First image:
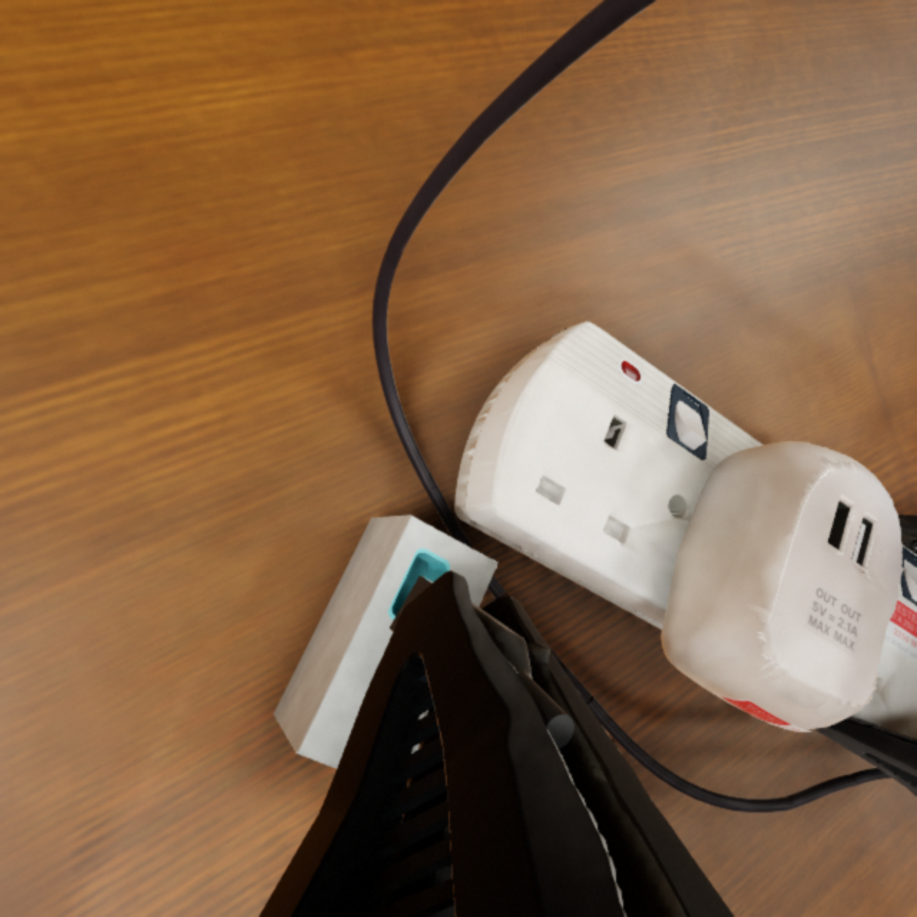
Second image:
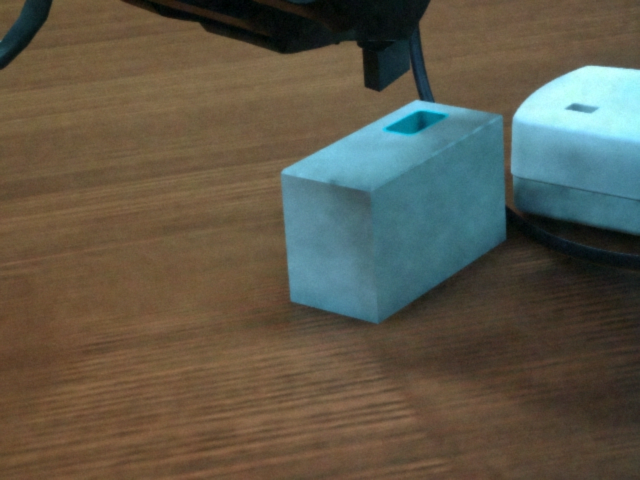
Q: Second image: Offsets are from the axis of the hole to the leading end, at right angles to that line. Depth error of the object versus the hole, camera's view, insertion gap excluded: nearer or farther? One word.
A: nearer
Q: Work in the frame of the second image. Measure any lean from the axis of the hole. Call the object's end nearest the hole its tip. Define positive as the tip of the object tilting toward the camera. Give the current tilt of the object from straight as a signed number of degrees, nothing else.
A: -12
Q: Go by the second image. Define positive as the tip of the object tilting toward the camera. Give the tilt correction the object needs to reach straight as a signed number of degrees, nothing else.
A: 12
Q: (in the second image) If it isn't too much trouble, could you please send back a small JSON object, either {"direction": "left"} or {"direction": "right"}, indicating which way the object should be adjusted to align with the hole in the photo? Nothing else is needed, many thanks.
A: {"direction": "right"}
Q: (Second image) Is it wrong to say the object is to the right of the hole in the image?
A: Yes
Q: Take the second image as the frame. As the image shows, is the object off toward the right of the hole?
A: No
